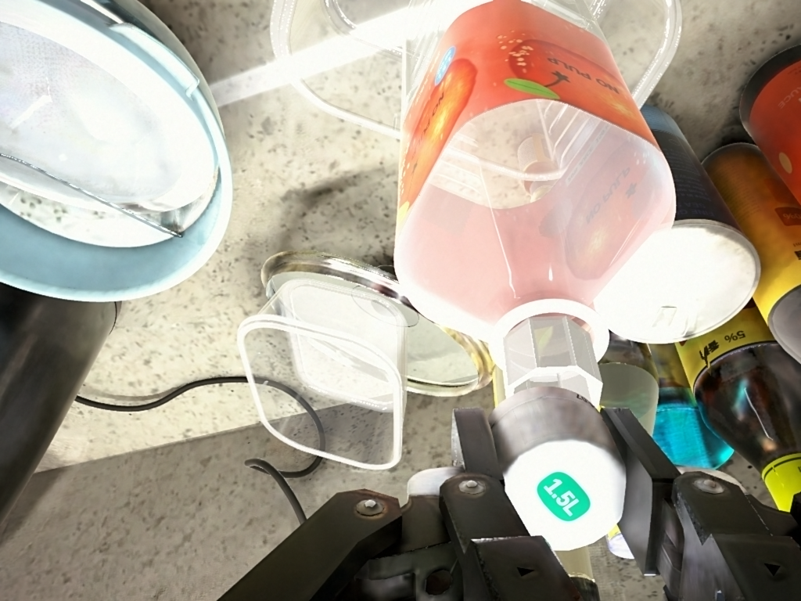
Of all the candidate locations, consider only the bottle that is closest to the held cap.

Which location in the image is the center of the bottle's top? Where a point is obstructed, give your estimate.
(553, 397)
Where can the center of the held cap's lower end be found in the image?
(543, 442)
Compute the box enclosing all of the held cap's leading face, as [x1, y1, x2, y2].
[479, 385, 606, 496]
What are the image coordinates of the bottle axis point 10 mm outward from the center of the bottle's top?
(559, 428)
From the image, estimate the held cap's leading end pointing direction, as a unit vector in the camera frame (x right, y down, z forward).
[0.00, -0.32, 0.95]
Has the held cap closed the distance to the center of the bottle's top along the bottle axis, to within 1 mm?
no
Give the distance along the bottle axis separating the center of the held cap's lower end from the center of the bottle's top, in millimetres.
13.6 mm
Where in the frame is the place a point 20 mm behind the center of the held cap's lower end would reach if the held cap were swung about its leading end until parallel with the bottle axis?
(554, 516)
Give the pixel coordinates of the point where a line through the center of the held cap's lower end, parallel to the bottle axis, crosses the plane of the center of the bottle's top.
(536, 399)
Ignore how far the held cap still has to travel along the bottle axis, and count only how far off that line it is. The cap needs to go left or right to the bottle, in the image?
Right
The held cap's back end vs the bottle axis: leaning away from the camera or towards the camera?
towards
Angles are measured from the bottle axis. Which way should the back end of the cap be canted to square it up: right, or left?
It should be canted left.
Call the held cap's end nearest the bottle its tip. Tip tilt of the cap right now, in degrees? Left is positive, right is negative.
+7°
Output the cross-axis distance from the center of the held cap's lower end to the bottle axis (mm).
4.5 mm
